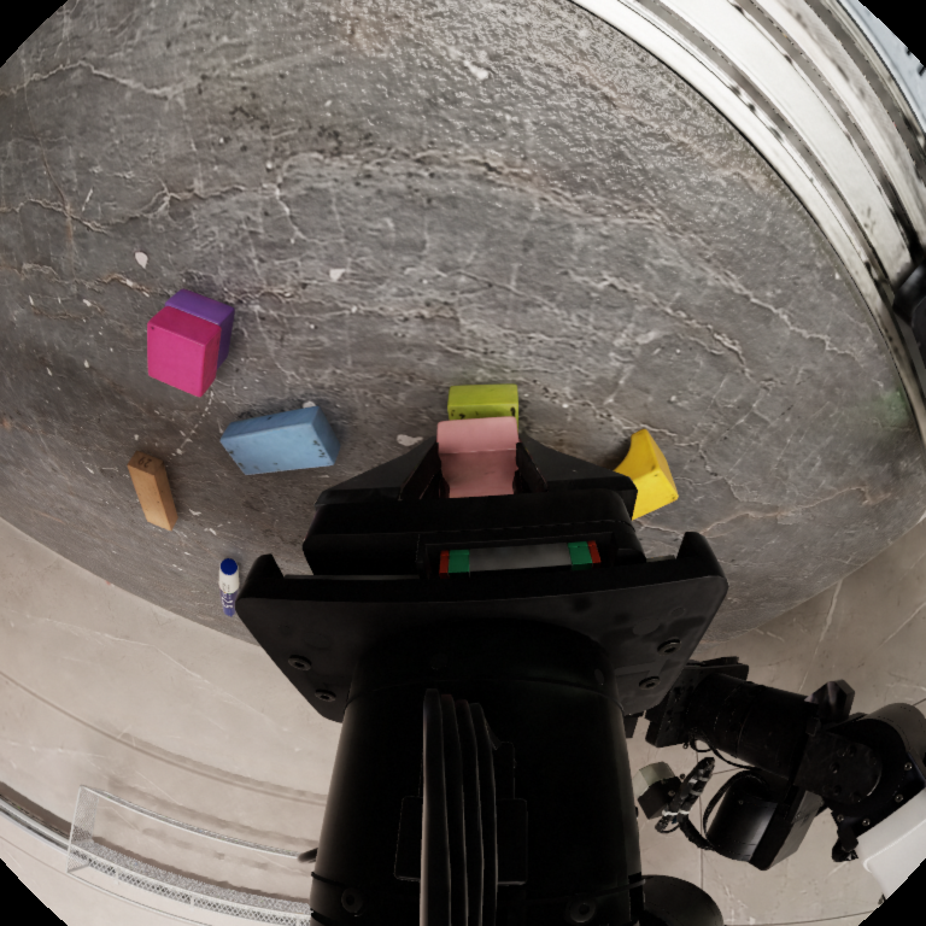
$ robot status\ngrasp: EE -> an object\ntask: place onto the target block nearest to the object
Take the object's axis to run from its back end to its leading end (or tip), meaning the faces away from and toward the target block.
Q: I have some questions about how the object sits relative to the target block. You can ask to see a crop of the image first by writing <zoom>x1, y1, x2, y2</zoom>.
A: <zoom>350, 270, 600, 520</zoom>
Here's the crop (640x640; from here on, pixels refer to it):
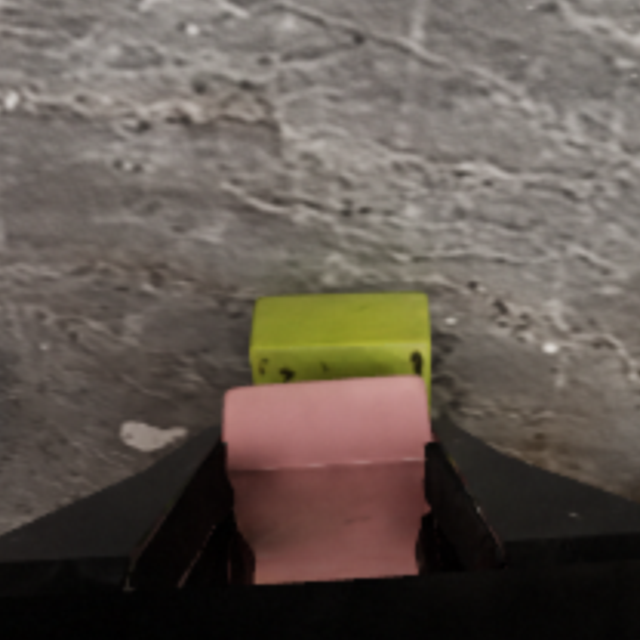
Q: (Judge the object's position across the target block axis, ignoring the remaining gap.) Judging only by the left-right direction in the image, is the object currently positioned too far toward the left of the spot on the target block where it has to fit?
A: Yes
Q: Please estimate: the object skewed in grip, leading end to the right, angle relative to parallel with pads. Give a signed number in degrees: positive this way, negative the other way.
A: 0
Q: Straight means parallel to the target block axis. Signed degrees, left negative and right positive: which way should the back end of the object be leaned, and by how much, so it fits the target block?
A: -4°
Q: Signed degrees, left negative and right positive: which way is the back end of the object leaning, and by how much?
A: +4°
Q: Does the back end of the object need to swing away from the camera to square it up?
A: No
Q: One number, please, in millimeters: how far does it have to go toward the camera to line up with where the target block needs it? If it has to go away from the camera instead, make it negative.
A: -8.6 mm
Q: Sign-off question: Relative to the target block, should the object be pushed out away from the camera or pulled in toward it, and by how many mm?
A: Out away from the camera, 8.6 mm
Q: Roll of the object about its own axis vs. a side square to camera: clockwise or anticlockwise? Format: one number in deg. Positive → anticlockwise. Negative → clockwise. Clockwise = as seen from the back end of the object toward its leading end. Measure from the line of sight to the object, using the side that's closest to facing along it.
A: 2
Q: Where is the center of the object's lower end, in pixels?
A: (334, 486)
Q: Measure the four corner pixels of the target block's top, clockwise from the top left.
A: (246, 348), (431, 342), (430, 582), (281, 584)
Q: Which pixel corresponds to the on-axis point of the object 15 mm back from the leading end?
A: (338, 565)
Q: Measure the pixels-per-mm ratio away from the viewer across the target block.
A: 3.9
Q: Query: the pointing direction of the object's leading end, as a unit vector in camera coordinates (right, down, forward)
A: [-0.02, -0.86, 0.52]
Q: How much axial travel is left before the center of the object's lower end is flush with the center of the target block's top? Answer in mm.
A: 10.6 mm
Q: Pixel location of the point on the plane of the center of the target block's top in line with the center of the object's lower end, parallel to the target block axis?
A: (336, 442)
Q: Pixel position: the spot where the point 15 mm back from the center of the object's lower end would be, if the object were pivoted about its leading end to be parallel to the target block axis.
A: (332, 554)
